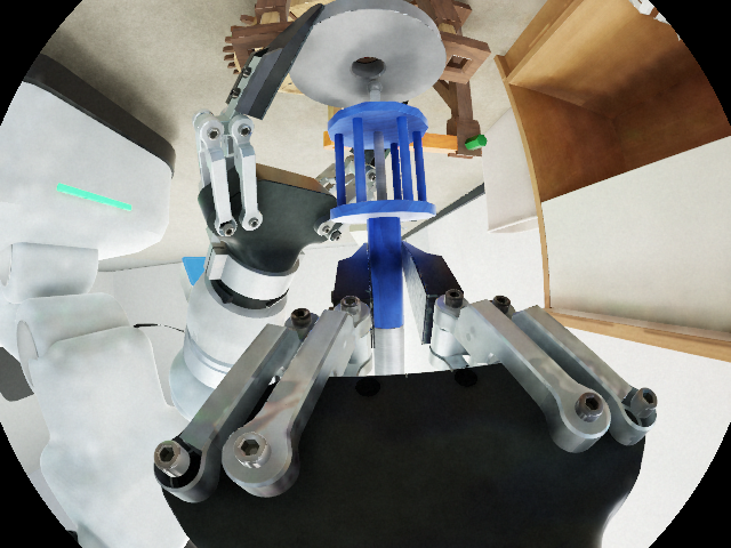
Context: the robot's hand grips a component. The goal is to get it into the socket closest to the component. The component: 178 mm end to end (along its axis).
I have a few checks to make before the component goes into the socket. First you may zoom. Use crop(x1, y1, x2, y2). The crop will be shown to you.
crop(320, 30, 440, 150)
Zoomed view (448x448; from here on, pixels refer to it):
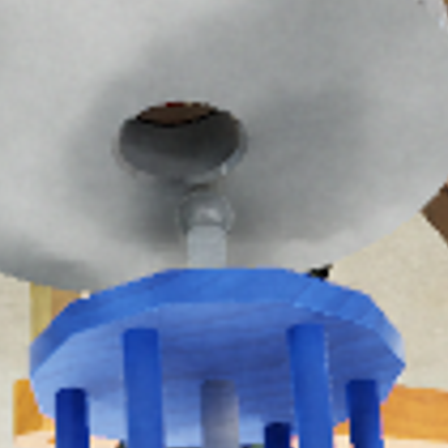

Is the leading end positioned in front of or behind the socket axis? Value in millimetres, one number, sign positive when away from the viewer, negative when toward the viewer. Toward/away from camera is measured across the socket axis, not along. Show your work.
Leading end at [202, 195], socket at [180, 145]
Gap along the axis ≈ 2.1 mm
Pushed straight in, it lands at [201, 184]
Its miss has a component of 41.1 px away from the viewer
Scale that way ≈ 4.38 px/mm
Offset = 41.1 / 4.38 = 9.4 mm
So: 9.4

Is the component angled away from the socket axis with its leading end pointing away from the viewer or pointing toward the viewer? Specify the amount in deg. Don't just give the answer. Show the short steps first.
If it were straight, the component would be seen about 50° from end-on
It's seen about 56° from end-on
Its rear end leans 56 - 50 = 6° away from the viewer, so its leading end points toward the viewer
So: 6 degrees toward

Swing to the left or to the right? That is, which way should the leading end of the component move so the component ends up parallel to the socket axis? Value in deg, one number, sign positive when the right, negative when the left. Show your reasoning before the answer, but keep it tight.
Leading end at [202, 195]
30 mm back along its center line: [216, 372]
If it were straight, that would be at [222, 362]
The difference has a component of 7.5 px to the left
At about 7.56 px/mm, that's 7.5 / 7.56 = 1.0 mm
Its rear end leans asin(1.0 / 30) = 2° that way, so its leading end points to the right
So: -2
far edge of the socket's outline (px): [185, 183]
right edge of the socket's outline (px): [244, 139]
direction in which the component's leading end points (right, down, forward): [-0.05, -0.99, -0.11]
